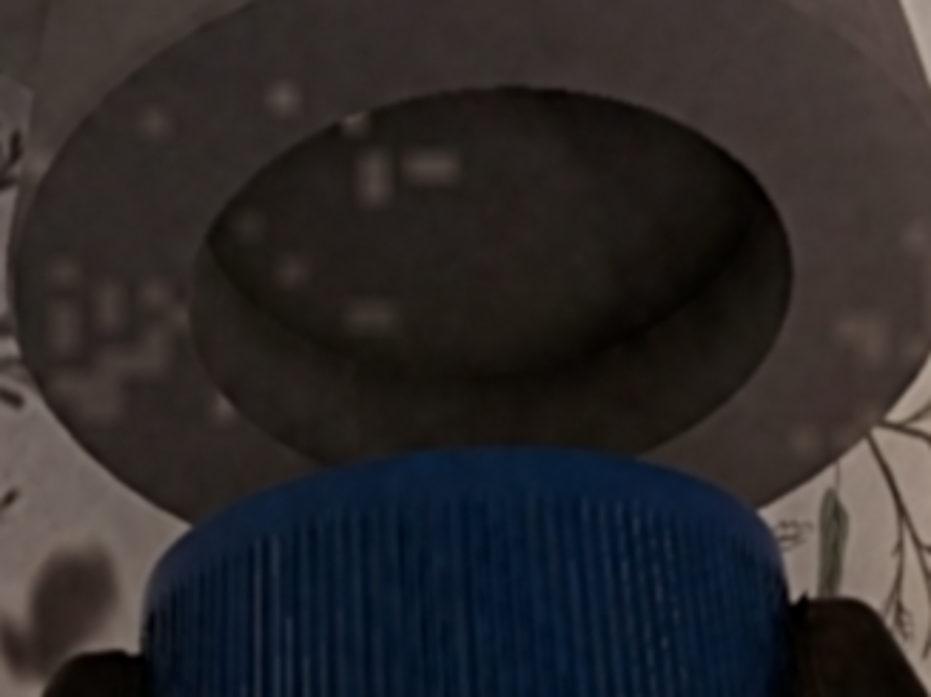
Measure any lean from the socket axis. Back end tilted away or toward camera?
away
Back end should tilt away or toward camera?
toward
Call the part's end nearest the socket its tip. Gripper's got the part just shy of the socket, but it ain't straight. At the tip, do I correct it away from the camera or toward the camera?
Away
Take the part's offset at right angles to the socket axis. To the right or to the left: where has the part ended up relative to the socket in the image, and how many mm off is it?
To the left, 2 mm
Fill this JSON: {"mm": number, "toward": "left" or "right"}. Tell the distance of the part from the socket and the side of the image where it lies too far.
{"mm": 2, "toward": "left"}
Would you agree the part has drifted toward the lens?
No
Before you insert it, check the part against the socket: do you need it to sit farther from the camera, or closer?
Closer
